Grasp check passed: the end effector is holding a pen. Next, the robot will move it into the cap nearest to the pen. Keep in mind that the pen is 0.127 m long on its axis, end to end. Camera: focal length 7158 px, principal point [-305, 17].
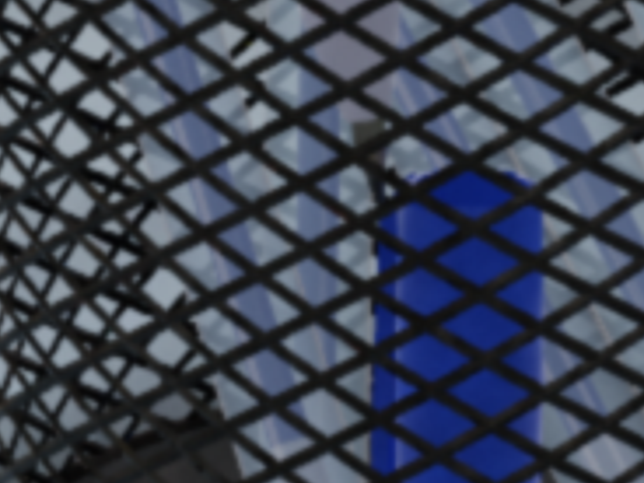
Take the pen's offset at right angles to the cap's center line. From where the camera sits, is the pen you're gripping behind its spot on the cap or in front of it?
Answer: In front

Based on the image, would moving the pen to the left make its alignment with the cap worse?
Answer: Yes

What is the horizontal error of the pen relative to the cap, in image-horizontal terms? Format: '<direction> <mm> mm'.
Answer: left 6 mm

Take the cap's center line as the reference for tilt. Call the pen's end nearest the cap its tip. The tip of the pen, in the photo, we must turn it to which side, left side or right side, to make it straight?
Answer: left

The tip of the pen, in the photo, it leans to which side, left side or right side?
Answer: right
